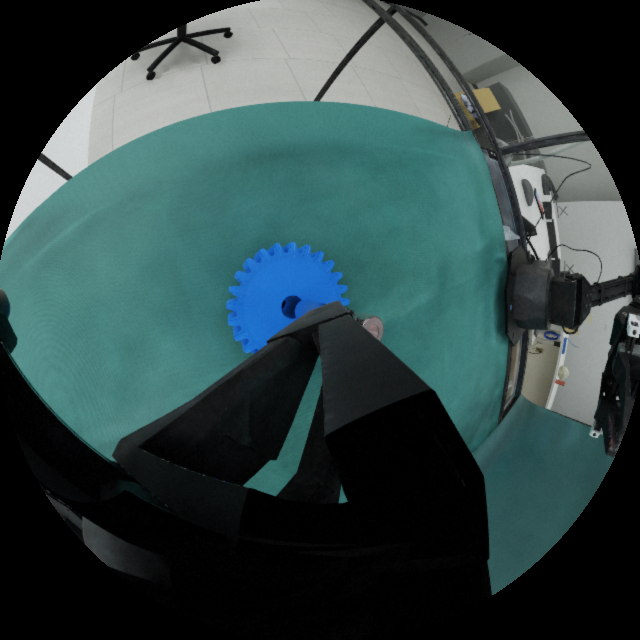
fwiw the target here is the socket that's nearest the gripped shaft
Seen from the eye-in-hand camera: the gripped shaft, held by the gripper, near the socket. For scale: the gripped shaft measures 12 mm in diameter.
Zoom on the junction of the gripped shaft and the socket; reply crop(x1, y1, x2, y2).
crop(250, 260, 350, 360)
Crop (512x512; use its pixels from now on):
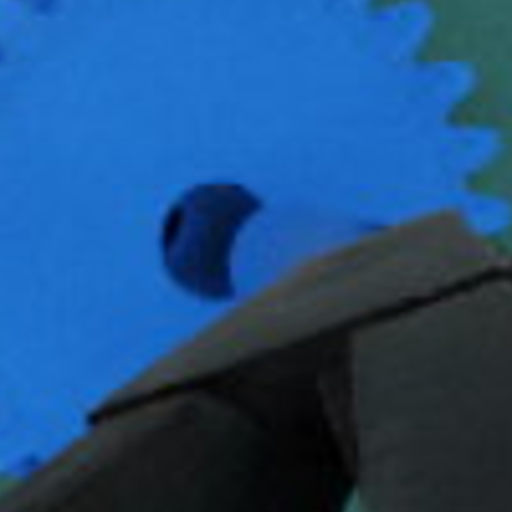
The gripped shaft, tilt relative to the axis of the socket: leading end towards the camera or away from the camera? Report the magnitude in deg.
Hard to tell from this view: probably between 32° towards and 9° away. I'd look again from closer, or from another side.
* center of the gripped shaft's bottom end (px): (279, 260)
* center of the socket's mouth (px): (219, 242)
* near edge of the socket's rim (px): (167, 225)
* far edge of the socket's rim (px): (270, 259)
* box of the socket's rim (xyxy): [165, 186, 272, 297]
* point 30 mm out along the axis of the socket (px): (307, 271)
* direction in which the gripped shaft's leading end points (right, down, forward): [-0.53, -0.19, 0.83]
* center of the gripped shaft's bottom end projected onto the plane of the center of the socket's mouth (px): (220, 240)
